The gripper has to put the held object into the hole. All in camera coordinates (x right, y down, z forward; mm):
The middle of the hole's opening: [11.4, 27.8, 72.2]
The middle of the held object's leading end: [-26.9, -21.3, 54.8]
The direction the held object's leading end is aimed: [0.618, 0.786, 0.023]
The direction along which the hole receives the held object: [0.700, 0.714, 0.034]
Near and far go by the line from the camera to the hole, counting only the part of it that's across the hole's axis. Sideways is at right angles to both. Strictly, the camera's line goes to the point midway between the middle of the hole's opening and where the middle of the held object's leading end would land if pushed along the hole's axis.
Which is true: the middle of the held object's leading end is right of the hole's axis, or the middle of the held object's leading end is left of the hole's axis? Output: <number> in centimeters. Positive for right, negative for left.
+0.5
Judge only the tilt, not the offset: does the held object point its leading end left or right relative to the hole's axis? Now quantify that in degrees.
Left, 6 degrees
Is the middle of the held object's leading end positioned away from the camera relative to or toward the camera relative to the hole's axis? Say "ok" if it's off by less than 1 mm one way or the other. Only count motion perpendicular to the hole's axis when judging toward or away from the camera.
Toward
